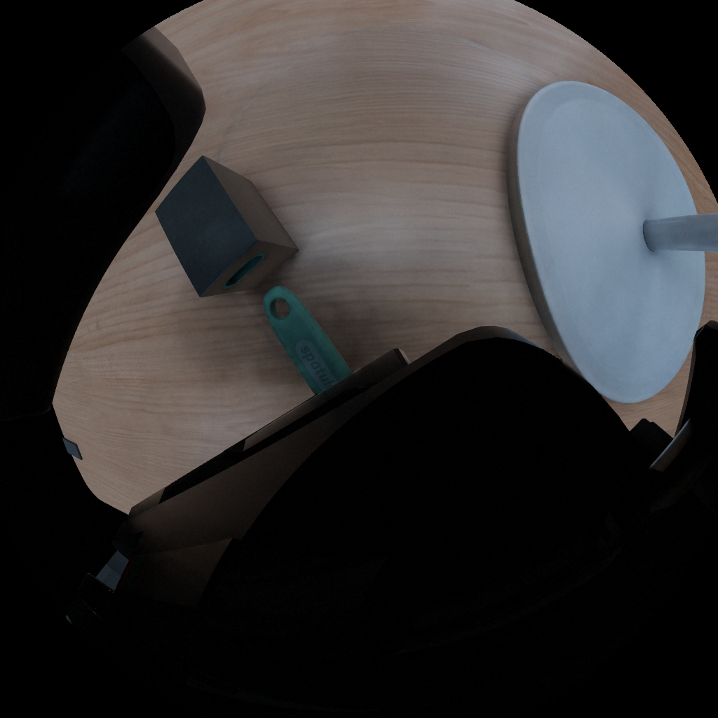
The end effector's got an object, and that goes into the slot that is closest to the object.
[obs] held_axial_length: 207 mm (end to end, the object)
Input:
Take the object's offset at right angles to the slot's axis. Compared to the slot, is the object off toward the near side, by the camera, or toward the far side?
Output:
Toward the far side, 4.2 mm.
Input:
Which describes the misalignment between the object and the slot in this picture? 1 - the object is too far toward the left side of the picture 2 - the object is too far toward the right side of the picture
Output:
2
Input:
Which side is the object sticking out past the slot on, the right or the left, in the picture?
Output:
right
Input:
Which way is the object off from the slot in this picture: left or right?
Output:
right
